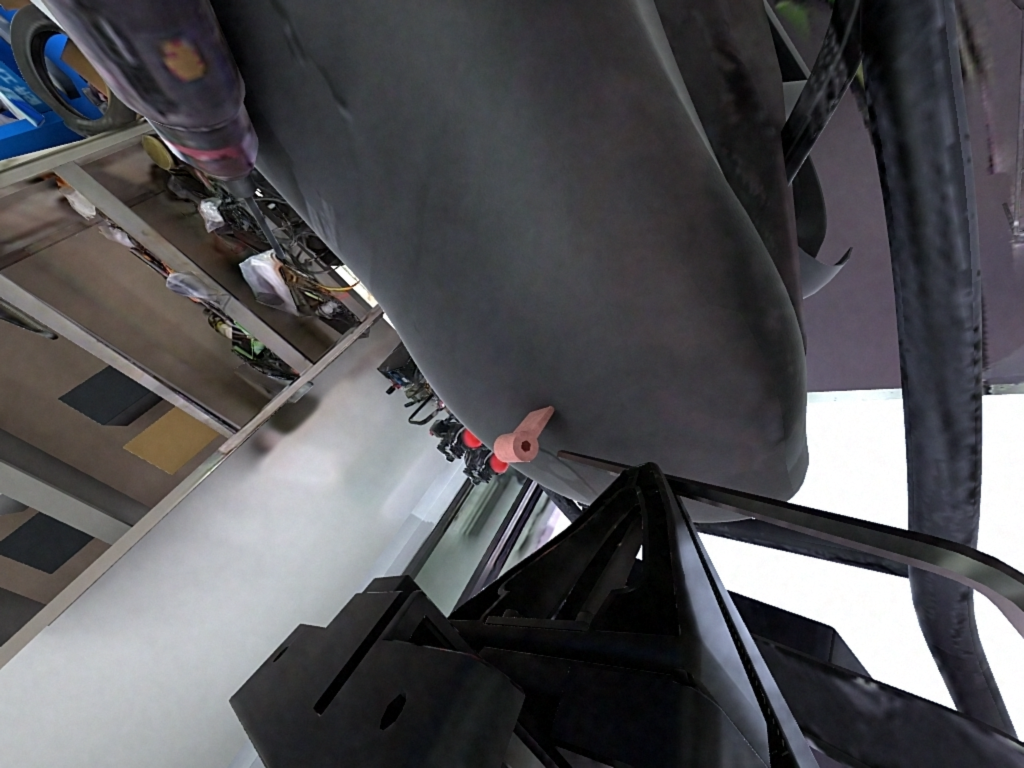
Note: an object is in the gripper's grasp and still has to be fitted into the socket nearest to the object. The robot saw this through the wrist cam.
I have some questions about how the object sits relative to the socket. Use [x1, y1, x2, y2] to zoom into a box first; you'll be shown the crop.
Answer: [510, 380, 630, 500]
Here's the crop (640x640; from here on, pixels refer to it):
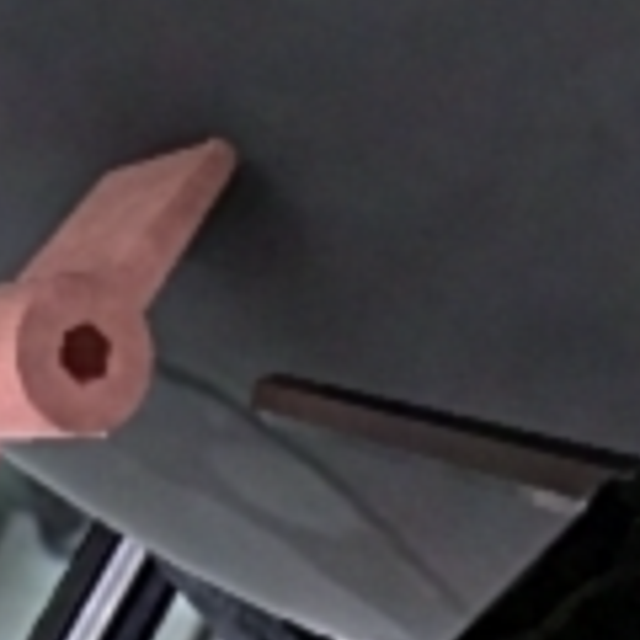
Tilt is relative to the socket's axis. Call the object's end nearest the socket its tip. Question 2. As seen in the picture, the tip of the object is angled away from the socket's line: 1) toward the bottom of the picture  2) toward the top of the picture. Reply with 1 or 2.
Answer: 2
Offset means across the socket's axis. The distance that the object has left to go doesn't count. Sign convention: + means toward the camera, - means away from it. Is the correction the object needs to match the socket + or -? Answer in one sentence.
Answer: The correction is +.
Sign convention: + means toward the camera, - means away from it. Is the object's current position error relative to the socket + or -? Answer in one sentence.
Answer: The error is -.
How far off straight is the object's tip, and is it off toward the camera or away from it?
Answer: 14°, away from the camera
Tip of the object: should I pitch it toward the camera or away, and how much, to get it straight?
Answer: Toward, 14°
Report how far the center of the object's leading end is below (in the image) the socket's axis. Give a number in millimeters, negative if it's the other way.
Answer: 5.9
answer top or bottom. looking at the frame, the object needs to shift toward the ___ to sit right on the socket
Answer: top
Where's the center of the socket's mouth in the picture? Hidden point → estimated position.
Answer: (85, 353)
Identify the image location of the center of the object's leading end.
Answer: (272, 397)
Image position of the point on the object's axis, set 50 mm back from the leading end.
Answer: (527, 467)
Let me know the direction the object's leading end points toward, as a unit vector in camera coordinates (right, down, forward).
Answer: [-0.27, 0.09, 0.96]
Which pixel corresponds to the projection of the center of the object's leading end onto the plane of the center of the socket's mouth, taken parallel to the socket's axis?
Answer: (262, 398)
